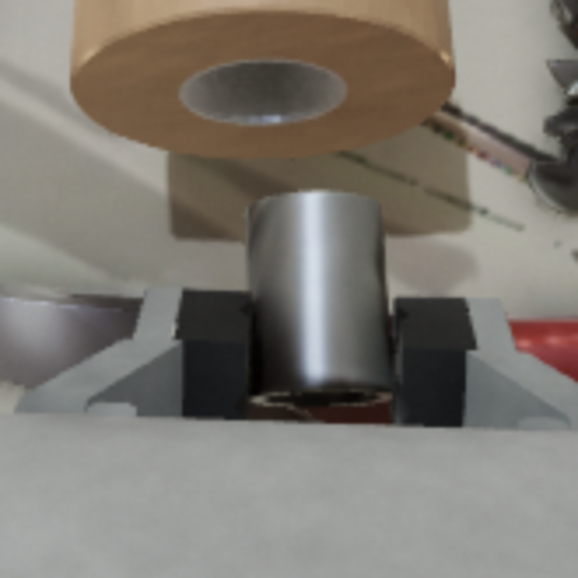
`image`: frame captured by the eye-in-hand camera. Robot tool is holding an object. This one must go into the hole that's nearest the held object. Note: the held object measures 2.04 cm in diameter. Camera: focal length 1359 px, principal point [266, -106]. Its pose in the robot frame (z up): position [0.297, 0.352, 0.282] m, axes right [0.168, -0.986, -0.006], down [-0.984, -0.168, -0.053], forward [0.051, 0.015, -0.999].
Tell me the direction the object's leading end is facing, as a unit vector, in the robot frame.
[0.90, 0.19, -0.39]
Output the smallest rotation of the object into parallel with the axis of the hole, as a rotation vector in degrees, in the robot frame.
[-1, 5, -1]
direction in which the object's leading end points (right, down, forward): [-0.03, -0.90, 0.43]
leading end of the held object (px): [313, 206]
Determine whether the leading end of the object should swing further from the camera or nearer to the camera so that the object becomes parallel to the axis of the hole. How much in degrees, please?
further, 5°
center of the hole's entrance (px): [263, 93]
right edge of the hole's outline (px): [342, 91]
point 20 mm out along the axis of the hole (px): [265, 223]
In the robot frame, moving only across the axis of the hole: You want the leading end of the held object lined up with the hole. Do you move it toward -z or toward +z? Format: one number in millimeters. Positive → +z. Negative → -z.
1.8
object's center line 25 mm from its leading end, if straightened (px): [320, 385]
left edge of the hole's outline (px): [183, 96]
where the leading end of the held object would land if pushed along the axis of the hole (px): [309, 97]
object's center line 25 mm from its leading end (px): [321, 387]
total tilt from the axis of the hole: 5°
